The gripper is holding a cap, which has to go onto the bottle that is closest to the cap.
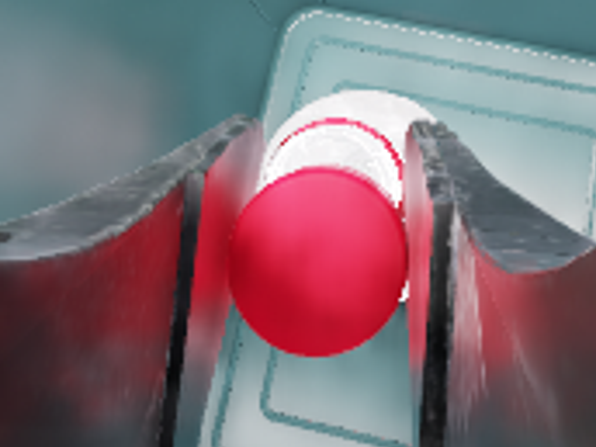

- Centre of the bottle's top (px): (325, 189)
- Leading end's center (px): (324, 249)
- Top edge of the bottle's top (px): (327, 125)
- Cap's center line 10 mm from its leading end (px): (319, 258)
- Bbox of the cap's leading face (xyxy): [239, 163, 409, 339]
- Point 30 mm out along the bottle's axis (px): (296, 183)
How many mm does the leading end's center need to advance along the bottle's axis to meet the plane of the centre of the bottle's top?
Can't tell exactly when looking along the axis: about 1 to 16 mm. A side view would help.
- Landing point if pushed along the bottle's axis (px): (327, 248)
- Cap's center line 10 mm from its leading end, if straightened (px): (316, 252)
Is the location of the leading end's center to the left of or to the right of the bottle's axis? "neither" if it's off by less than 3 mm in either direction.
neither
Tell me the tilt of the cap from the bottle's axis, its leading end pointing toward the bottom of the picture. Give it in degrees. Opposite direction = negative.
-5.5
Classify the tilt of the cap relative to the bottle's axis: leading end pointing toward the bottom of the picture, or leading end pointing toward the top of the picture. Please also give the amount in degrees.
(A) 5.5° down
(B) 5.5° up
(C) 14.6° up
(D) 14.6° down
B
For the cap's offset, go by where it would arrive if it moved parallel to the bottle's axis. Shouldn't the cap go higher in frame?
Yes
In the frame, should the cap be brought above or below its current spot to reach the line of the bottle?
Above
